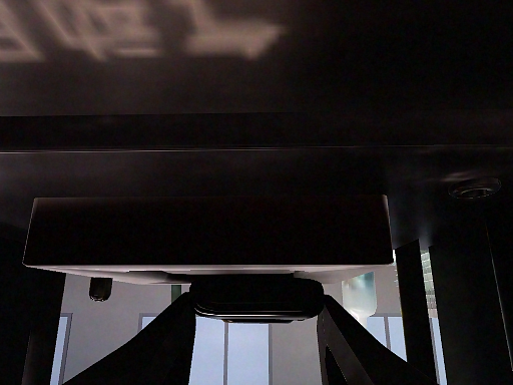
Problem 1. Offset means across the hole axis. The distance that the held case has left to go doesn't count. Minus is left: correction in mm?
-10.4 mm
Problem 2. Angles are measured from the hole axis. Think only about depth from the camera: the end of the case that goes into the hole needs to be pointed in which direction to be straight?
Toward the camera
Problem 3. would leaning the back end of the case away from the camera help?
yes
